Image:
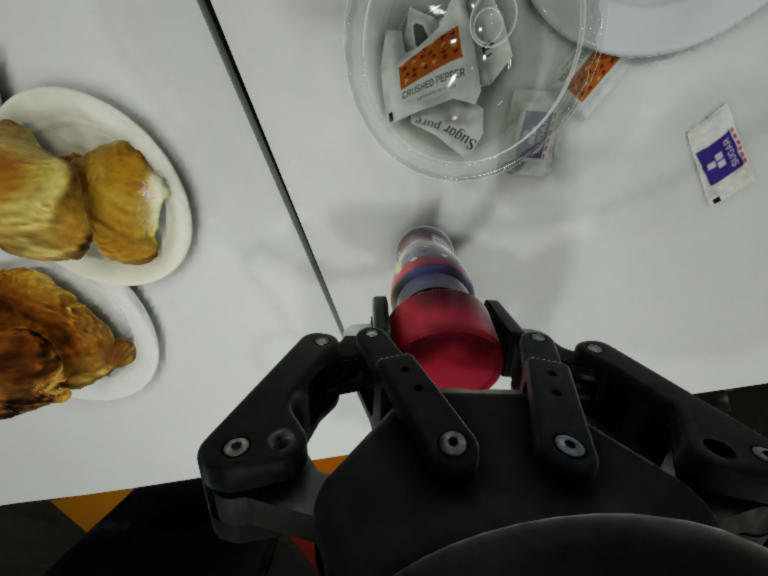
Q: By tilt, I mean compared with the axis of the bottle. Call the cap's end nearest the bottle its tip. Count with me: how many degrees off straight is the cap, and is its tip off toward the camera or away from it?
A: 11 degrees, toward the camera.
